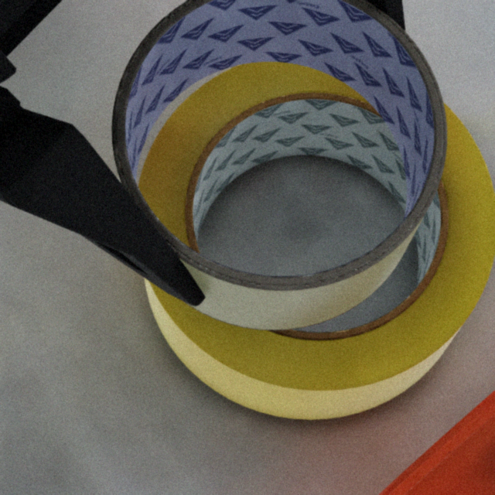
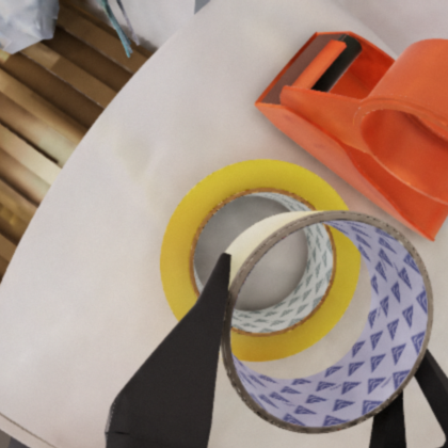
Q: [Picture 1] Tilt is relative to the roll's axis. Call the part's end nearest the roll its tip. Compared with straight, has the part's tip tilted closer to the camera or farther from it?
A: Farther from the camera.
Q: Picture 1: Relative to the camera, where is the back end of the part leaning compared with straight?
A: Toward the camera
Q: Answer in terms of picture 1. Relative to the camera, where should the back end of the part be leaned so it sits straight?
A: Away from the camera
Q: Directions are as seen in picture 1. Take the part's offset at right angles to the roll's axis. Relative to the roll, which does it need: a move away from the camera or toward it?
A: away
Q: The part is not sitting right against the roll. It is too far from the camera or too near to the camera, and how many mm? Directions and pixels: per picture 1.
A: Too near to the camera, by 7 mm.
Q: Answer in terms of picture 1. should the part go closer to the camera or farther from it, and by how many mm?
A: farther from the camera, 7 mm
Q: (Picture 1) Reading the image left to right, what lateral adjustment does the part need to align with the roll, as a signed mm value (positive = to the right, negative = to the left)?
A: +14 mm
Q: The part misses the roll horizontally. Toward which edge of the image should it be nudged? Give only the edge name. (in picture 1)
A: right
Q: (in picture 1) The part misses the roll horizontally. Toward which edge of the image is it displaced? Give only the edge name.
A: left
